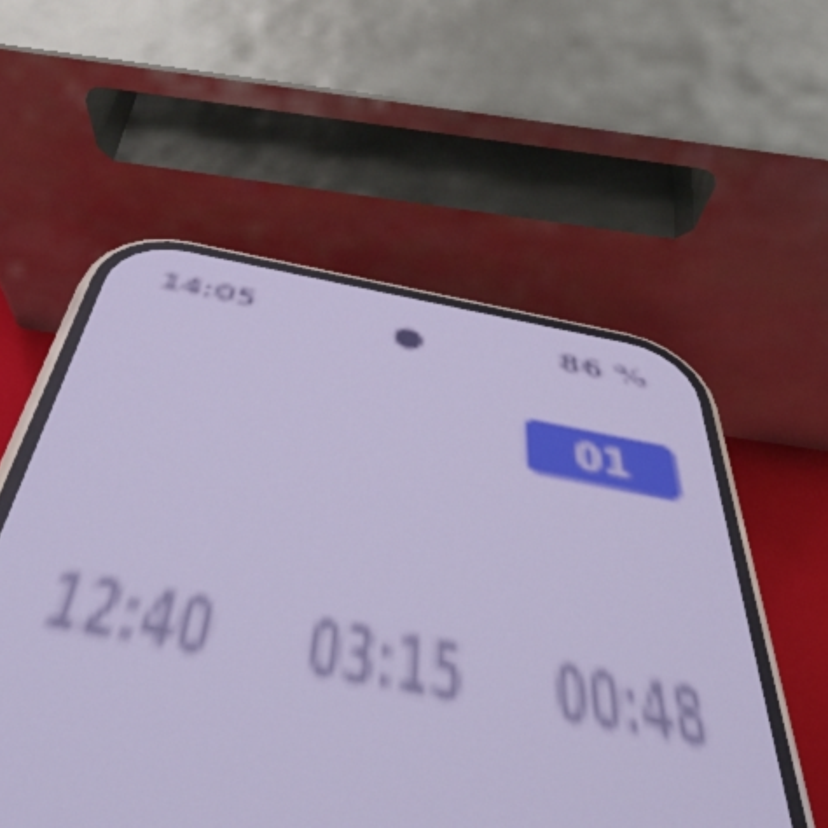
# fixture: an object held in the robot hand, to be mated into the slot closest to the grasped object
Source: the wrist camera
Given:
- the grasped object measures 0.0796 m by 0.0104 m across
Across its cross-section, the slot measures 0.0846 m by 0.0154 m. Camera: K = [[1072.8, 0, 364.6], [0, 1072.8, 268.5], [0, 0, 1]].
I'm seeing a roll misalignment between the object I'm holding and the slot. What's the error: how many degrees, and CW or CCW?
8° CW
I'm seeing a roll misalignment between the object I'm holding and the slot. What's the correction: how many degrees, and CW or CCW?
8° CCW
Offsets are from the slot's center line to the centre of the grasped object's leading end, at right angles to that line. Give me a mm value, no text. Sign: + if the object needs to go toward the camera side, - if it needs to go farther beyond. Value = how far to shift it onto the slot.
6
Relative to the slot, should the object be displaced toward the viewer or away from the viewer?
Toward the viewer
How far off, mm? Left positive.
-4 mm
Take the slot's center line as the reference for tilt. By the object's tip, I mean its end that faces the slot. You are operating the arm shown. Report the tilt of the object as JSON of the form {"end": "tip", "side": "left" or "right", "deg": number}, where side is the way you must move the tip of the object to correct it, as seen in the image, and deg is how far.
{"end": "tip", "side": "right", "deg": 2}
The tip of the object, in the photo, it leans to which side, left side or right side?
left
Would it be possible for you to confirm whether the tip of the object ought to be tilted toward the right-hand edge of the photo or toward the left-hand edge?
It ought to be tilted toward the right-hand edge.
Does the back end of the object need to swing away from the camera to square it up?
Yes
